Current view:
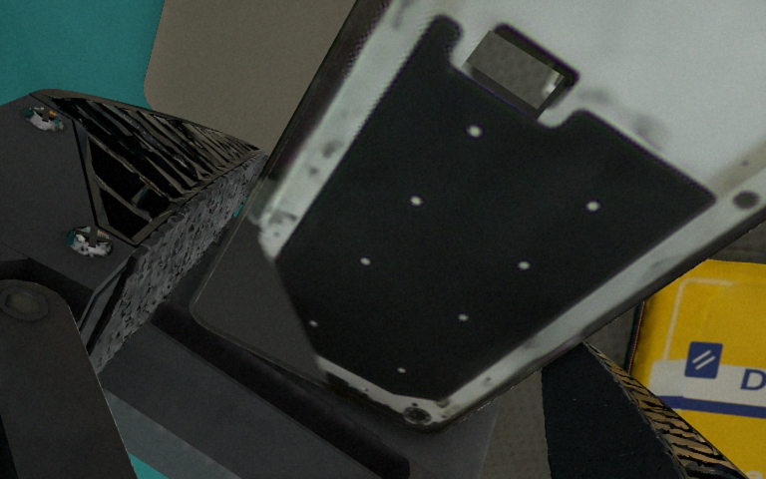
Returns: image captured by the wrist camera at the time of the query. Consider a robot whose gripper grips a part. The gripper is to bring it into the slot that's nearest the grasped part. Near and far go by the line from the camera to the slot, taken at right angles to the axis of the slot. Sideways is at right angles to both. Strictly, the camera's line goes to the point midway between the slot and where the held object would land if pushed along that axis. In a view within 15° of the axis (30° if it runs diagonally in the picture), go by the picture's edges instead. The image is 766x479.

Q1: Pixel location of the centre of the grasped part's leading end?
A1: (313, 376)
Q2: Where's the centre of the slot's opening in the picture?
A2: (284, 394)
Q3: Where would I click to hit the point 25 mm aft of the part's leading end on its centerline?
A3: (353, 334)
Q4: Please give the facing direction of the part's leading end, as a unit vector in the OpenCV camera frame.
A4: [-0.48, 0.56, 0.68]
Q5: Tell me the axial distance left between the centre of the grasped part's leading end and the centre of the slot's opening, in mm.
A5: 2
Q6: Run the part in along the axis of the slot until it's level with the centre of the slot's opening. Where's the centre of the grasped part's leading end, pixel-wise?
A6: (310, 378)
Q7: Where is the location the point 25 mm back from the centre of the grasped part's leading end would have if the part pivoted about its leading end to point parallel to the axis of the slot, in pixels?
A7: (352, 335)
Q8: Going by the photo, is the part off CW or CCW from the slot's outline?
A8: It's off 9° CCW.
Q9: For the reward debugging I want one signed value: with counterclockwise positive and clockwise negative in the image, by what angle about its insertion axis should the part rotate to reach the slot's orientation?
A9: -9°
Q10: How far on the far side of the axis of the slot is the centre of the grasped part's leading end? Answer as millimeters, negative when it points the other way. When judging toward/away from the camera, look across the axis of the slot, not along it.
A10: 9
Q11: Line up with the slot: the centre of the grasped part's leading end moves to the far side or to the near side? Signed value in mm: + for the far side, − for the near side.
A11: -9
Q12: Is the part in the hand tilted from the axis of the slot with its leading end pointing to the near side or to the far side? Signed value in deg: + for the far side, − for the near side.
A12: -1
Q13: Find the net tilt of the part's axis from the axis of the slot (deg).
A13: 1
